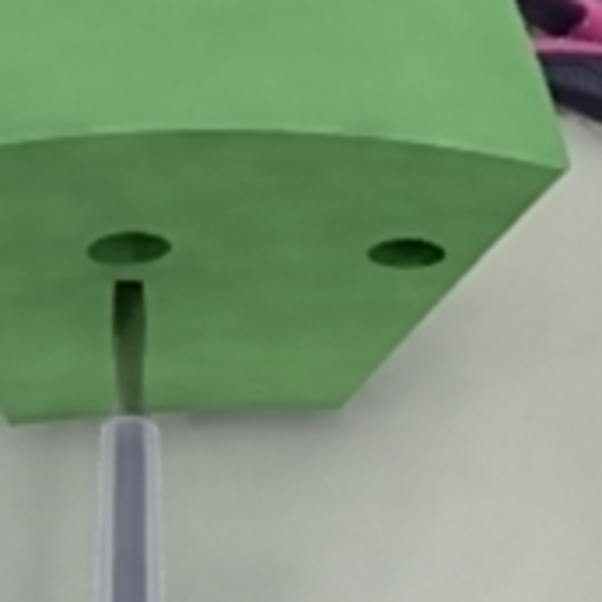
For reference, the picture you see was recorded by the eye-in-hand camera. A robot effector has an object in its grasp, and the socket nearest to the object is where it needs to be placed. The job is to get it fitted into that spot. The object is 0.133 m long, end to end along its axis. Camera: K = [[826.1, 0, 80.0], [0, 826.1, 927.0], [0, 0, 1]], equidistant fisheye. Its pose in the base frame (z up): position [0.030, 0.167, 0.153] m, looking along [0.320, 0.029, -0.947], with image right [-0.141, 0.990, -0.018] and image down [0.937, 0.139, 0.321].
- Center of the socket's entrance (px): (128, 249)
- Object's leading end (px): (128, 281)
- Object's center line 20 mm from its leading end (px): (129, 408)
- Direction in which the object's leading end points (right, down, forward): [0.02, -1.00, 0.07]
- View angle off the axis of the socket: 62 degrees
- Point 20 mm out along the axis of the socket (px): (147, 414)
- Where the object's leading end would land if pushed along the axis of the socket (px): (127, 269)
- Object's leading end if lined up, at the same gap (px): (130, 262)

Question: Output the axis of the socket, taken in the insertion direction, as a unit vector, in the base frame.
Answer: [-0.97, -0.22, 0.00]

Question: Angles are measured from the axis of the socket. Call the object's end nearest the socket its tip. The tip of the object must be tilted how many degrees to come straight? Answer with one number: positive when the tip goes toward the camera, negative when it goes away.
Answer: +23°

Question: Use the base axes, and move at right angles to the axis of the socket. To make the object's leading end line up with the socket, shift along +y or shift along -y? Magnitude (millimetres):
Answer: 0 mm

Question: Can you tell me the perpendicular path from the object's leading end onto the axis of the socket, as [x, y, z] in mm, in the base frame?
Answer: [0.0, -0.1, 5.0]

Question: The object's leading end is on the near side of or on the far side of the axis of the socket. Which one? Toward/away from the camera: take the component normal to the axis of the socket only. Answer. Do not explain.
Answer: Far side

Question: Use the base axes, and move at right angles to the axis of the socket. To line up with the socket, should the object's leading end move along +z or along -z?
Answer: +z

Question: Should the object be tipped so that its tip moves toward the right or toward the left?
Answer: Its tip should move toward the left.
